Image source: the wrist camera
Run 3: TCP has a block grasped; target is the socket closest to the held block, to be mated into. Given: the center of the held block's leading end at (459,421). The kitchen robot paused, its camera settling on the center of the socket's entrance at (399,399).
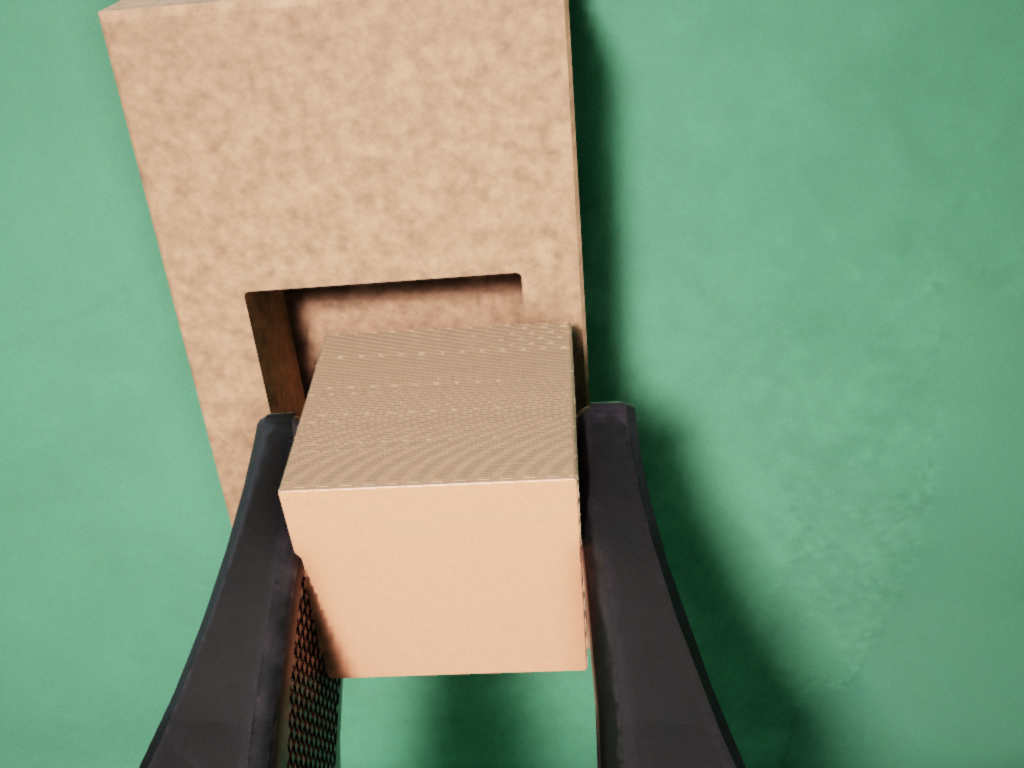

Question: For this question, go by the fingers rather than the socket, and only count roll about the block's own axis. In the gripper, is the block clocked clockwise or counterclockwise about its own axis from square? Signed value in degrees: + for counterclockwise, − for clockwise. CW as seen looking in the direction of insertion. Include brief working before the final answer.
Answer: Across its leading end, its midline runs from (344,426) to (576,415)
Square in the fingers, that would run from (344,425) to (576,416)
So it's rolled about 1° counterclockwise
Answer: 1
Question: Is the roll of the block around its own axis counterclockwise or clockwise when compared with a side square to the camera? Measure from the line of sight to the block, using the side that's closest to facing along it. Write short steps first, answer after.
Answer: Across its leading end, its midline runs from (344,426) to (576,415)
Square to the camera, that would run from (342,409) to (575,432)
So it's rolled about 11° counterclockwise
Answer: counterclockwise
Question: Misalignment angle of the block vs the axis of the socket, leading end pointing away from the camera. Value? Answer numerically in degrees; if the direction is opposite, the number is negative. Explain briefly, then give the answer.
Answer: Leading end at (459,421)
20 mm back along its center line: (448,527)
If it were straight, that would be at (449,511)
The difference has a component of 16.2 px away from the camera
At about 7.02 px/mm, that's 16.2 / 7.02 = 2.3 mm
Its back end leans asin(2.3 / 20) = 7° that way, so its leading end points towards the camera
Answer: -7
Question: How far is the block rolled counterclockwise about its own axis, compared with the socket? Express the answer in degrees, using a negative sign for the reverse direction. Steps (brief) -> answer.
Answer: Across its leading end, its midline runs from (344,426) to (576,415)
Matched to the socket, that would run from (344,427) to (576,415)
So it's rolled about 0°
Answer: 0
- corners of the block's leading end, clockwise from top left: (324,333), (571,320), (580,500), (361,509)
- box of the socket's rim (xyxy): [243, 272, 539, 511]
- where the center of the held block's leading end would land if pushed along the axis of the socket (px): (460,409)
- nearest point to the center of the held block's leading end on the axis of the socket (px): (396,411)
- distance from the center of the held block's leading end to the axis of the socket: 8.3 mm
